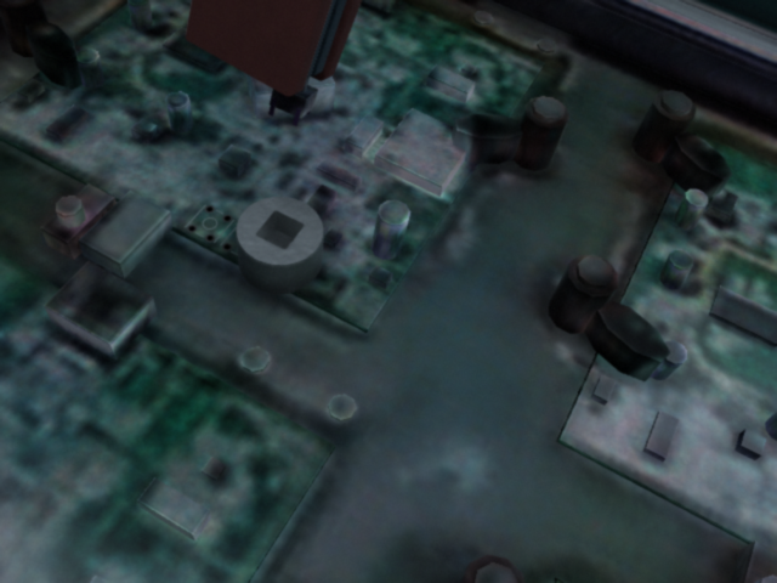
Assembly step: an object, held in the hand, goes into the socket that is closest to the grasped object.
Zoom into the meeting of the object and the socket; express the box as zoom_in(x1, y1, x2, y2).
zoom_in(150, 80, 380, 310)
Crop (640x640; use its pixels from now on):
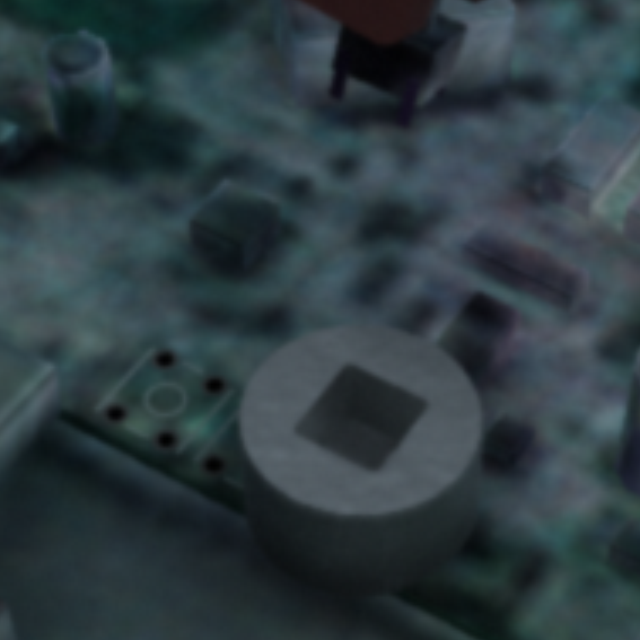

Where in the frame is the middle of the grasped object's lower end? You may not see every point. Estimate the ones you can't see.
[387, 95]

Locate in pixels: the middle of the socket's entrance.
[361, 416]

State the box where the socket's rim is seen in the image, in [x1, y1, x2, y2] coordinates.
[290, 361, 431, 474]

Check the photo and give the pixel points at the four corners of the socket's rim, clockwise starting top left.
[347, 361], [431, 402], [375, 474], [290, 431]

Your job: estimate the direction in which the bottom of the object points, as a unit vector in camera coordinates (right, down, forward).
[-0.31, 0.77, 0.56]

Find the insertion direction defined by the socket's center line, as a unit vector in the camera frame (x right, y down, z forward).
[-0.11, 0.55, 0.83]

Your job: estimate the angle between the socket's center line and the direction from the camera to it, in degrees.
38

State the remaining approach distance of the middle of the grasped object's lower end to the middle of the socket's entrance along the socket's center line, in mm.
24.8 mm

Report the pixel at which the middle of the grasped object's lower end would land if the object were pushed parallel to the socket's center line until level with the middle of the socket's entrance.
[386, 348]

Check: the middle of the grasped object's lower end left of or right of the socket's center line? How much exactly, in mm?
1.8 mm right

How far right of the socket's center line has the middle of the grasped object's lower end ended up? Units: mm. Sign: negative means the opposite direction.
+1.8

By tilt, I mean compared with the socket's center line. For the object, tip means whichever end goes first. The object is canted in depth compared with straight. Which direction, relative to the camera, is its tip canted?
Toward the camera

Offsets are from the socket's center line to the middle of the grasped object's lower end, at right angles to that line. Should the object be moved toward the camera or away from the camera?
toward the camera

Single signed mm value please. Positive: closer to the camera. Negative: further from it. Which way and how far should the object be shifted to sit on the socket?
6.2

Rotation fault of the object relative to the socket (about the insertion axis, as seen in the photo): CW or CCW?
CCW

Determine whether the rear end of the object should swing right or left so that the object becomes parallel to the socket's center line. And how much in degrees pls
14° left

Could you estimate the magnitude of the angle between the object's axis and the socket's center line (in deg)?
24
